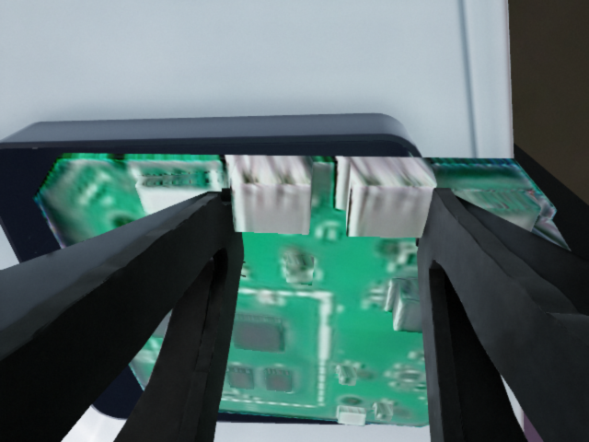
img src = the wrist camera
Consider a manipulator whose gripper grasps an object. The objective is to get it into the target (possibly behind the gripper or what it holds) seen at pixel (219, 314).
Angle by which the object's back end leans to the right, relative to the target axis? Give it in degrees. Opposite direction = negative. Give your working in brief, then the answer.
Leading end at (289, 325)
10 mm back along its center line: (284, 359)
If it were straight, that would be at (286, 355)
The difference has a component of 0.8 px to the left
At about 4.06 px/mm, that's 0.8 / 4.06 = 0.2 mm
Its back end leans asin(0.2 / 10) = 1° that way, so its leading end points to the right
Answer: -1

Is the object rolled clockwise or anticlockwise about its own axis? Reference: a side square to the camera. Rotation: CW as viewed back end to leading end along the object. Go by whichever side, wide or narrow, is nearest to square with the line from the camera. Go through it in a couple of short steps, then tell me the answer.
Across its leading end, its midline runs from (104, 315) to (492, 336)
Square to the camera, that would run from (97, 300) to (484, 350)
So it's rolled about 7° anticlockwise
Answer: Anticlockwise

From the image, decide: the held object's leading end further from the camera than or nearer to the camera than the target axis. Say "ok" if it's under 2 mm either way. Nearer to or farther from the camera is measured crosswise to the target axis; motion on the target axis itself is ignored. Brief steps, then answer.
Leading end at (289, 325), target at (219, 314)
Gap along the axis ≈ 11.1 mm
Pushed straight in, it lands at (291, 296)
Its miss has a component of 29.8 px nearer to the camera
Scale that way ≈ 2.5 px/mm
Offset = 29.8 / 2.5 = 11.9 mm
Answer: Nearer

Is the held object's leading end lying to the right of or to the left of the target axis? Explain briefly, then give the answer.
Leading end at (289, 325), target at (219, 314)
Gap along the axis ≈ 11.1 mm
Pushed straight in, it lands at (291, 296)
Its miss has a component of 67.2 px to the right
Scale that way ≈ 3.39 px/mm
Offset = 67.2 / 3.39 = 19.8 mm
Answer: Right

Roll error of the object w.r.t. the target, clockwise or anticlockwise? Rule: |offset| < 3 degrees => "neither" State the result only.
neither

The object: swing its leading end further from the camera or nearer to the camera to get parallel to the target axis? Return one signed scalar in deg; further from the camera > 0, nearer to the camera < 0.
9

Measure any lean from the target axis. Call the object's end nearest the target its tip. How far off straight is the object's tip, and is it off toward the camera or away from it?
9°, toward the camera
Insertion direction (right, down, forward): [0.05, -0.52, 0.85]
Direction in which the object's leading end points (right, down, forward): [0.09, -0.64, 0.76]
